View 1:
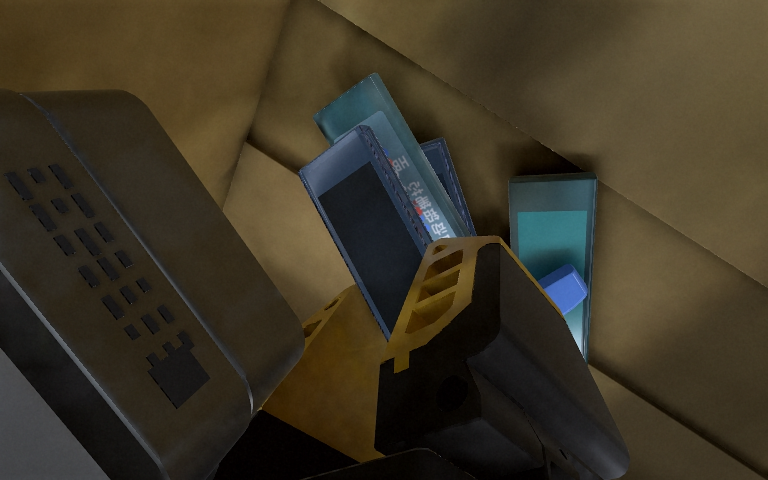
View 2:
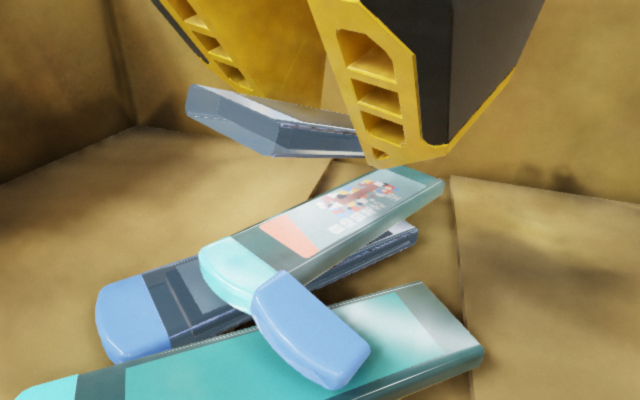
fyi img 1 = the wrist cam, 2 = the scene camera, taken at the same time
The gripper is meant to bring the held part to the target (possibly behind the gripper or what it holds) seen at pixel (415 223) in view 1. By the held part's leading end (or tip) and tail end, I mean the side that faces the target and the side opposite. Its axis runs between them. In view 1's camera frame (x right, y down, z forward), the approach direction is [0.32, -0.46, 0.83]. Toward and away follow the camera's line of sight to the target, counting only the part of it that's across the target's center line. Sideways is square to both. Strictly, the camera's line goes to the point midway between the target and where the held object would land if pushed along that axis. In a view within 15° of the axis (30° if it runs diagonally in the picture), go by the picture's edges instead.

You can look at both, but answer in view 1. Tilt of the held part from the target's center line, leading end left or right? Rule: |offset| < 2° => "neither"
Right
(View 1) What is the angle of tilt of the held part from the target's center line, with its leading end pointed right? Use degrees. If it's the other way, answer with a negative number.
13
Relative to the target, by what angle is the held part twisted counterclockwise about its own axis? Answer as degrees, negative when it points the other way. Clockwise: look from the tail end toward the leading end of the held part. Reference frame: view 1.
4
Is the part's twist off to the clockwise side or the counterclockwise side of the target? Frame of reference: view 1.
counterclockwise
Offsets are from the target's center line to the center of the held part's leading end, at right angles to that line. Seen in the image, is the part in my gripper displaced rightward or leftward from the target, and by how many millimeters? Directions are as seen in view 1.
Rightward, 5.7 mm
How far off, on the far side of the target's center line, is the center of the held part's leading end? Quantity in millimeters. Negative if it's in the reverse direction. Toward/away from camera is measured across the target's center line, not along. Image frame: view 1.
2.9
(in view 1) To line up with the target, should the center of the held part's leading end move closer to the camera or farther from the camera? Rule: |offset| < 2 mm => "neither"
Closer
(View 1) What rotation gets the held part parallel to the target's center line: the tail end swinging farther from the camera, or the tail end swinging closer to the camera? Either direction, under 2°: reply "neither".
Farther
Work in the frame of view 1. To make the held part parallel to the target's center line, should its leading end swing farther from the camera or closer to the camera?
Closer
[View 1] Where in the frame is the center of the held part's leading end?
(405, 272)
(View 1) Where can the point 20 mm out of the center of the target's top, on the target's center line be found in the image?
(401, 247)
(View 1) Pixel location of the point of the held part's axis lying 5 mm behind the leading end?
(399, 276)
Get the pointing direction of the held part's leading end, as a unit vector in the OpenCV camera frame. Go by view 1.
[0.42, -0.17, 0.89]
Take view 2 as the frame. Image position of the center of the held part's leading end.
(339, 143)
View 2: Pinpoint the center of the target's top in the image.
(342, 209)
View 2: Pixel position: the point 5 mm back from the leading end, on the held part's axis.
(343, 129)
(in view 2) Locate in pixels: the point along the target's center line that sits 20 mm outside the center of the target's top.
(347, 161)
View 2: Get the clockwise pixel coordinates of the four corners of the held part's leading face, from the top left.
(183, 114), (369, 136), (428, 160), (270, 159)
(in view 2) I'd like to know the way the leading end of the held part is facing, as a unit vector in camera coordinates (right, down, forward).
[-0.30, 0.90, 0.31]
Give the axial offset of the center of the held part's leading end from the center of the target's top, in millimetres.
28.7 mm
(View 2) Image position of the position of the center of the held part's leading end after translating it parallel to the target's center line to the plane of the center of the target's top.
(332, 215)
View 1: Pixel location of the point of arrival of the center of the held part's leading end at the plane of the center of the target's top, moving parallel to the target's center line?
(424, 235)
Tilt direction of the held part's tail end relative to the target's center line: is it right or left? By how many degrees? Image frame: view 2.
Right, 13°
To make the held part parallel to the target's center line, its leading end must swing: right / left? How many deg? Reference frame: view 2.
Right, 13°
